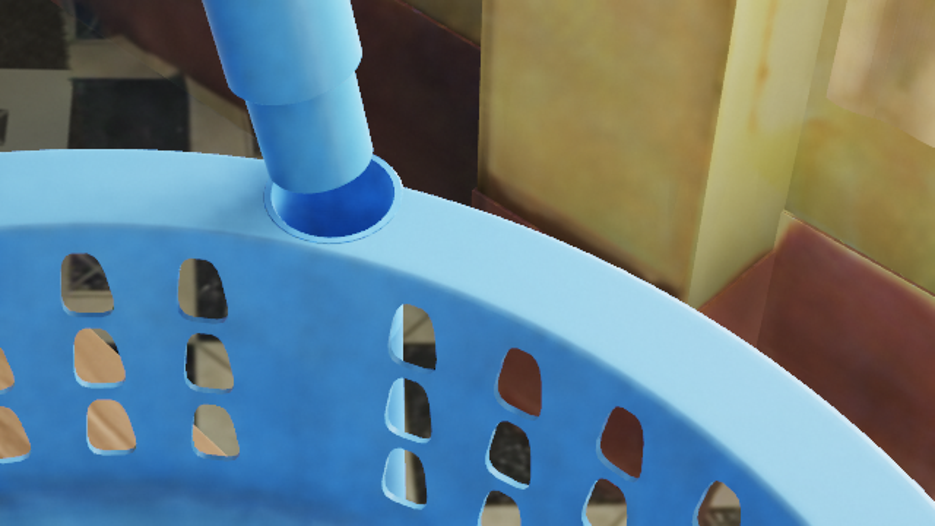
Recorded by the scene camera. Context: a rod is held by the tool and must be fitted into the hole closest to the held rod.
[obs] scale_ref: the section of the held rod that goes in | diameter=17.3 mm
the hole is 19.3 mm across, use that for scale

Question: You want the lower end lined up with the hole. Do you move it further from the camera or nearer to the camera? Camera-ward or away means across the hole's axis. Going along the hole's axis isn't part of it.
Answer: nearer

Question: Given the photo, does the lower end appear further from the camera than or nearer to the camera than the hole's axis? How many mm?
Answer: 2 mm further

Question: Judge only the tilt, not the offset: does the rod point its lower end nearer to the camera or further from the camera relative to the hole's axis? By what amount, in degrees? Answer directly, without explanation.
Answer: 10 degrees nearer

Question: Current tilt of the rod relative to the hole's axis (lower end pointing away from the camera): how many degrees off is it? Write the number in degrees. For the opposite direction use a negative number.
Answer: -10

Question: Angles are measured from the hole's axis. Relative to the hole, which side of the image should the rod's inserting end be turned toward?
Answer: Left

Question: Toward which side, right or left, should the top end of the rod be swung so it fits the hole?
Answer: right
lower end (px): (321, 162)
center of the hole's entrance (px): (332, 193)
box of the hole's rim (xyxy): [272, 151, 392, 236]
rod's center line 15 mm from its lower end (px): (299, 84)
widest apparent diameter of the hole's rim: 120 px
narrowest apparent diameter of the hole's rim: 84 px
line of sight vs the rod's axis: 57 degrees
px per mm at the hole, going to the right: 6.2
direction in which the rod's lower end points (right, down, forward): [0.17, 0.77, 0.61]
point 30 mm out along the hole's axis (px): (324, 50)
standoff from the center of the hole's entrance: 5 mm
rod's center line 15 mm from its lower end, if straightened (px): (316, 92)
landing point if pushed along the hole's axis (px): (322, 186)
